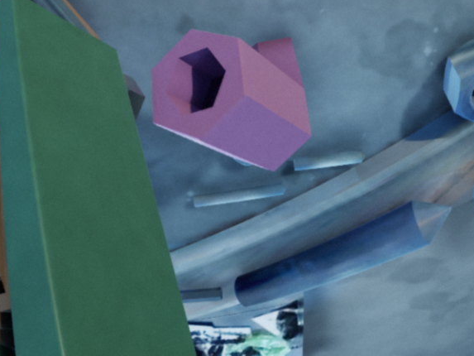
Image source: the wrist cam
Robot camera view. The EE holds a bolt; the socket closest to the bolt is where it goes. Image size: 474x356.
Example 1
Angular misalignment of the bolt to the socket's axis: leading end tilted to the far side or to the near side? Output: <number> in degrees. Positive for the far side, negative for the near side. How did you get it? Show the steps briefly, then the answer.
If it were straight, the bolt would be seen about 44° from end-on
It's seen about 43° from end-on
Its rear end leans 44 - 43 = 1° to the near side, so its leading end points to the far side
Final answer: 1

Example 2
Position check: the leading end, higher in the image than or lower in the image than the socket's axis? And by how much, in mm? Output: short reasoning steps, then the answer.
Leading end at (122, 104), socket at (194, 81)
Gap along the axis ≈ 23.3 mm
Pushed straight in, it lands at (187, 133)
Its miss has a component of 50.2 px toward the bottom of the picture
Scale that way ≈ 4.37 px/mm
Offset = 50.2 / 4.37 = 11.5 mm
Final answer: 11.5 mm lower

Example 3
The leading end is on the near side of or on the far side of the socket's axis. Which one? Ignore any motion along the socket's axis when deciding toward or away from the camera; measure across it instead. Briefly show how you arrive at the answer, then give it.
Leading end at (122, 104), socket at (194, 81)
Gap along the axis ≈ 23.3 mm
Pushed straight in, it lands at (187, 133)
Its miss has a component of 17.9 px to the near side
Scale that way ≈ 3.43 px/mm
Offset = 17.9 / 3.43 = 5.2 mm
Final answer: Near side

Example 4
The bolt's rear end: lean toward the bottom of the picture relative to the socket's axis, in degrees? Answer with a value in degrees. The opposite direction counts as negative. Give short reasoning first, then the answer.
Leading end at (122, 104)
10 mm back along its center line: (88, 89)
If it were straight, that would be at (87, 88)
The difference has a component of 0.6 px toward the bottom of the picture
At about 5.43 px/mm, that's 0.6 / 5.43 = 0.1 mm
Its rear end leans asin(0.1 / 10) = 1° that way, so its leading end points toward the top of the picture
Final answer: 1
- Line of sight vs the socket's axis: 38°
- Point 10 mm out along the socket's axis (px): (170, 67)
